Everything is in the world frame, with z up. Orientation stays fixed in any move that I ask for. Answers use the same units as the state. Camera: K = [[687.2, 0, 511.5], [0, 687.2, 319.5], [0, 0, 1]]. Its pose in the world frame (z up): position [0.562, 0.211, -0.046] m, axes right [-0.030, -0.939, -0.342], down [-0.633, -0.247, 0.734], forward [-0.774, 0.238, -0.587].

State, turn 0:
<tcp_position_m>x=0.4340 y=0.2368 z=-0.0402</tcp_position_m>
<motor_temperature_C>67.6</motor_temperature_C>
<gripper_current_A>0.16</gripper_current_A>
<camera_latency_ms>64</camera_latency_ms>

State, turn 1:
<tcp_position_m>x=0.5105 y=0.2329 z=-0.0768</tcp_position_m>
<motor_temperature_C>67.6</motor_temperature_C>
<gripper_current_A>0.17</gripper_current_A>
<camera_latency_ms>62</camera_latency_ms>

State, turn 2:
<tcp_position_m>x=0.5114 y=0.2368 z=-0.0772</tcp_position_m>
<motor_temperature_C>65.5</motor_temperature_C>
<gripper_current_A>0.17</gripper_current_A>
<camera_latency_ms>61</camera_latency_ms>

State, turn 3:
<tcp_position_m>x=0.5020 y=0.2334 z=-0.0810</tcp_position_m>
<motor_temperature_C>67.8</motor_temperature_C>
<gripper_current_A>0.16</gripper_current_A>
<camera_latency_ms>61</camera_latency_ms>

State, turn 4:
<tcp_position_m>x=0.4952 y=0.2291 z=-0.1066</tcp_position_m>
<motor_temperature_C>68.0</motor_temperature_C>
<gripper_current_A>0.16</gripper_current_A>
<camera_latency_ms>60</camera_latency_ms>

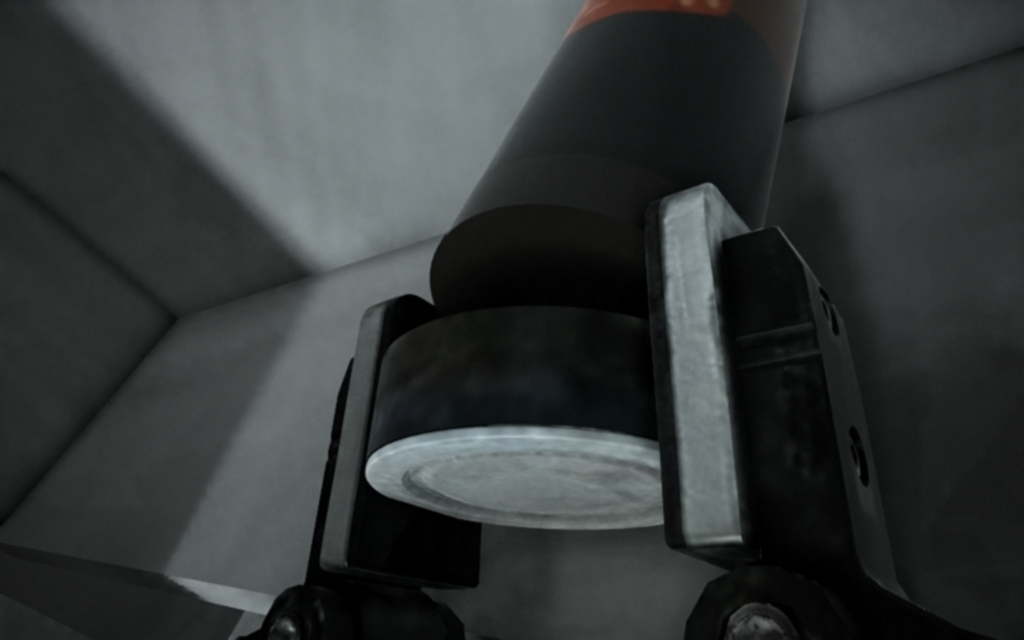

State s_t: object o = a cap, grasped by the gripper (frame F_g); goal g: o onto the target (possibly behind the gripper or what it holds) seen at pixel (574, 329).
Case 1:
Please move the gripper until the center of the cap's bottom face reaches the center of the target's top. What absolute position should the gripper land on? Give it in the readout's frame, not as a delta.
x=0.4962 y=0.2286 z=-0.1153

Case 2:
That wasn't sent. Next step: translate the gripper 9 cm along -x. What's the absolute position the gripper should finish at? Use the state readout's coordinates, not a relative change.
x=0.4052 y=0.2291 z=-0.1066

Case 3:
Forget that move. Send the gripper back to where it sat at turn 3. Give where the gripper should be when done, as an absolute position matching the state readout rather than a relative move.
x=0.5020 y=0.2334 z=-0.0810
